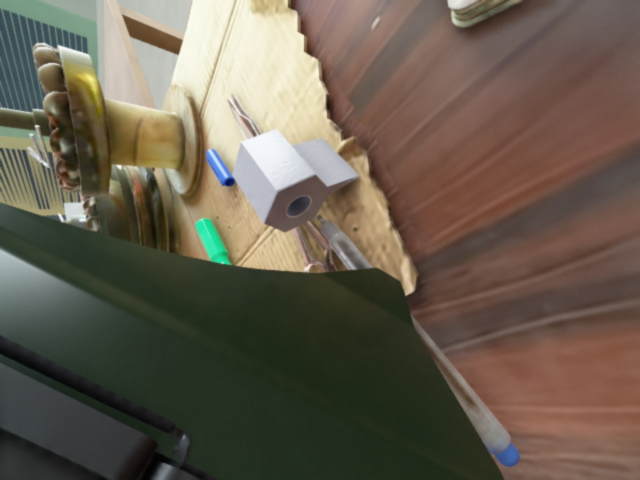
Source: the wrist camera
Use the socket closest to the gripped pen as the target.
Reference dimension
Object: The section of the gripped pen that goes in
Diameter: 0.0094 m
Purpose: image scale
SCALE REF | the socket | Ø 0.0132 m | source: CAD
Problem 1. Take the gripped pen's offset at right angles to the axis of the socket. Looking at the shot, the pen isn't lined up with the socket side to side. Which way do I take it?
Left

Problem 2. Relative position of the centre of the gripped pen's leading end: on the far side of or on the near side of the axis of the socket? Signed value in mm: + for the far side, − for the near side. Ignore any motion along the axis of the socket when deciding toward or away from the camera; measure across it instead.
+10.6

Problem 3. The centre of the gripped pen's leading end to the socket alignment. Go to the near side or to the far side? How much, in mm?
near side, 10.6 mm

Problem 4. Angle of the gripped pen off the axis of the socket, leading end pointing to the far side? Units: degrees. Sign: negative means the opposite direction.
0

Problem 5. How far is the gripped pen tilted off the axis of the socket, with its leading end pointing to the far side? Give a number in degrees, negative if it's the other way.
0
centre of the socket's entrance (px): (298, 206)
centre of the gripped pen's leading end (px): (318, 215)
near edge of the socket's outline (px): (293, 200)
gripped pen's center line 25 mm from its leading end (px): (346, 251)
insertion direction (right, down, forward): [-0.55, -0.73, 0.40]
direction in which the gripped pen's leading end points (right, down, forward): [-0.55, -0.73, 0.41]
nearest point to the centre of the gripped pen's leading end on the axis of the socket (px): (303, 213)
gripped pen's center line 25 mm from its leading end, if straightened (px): (346, 251)
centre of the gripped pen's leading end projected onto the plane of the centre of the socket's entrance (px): (313, 209)
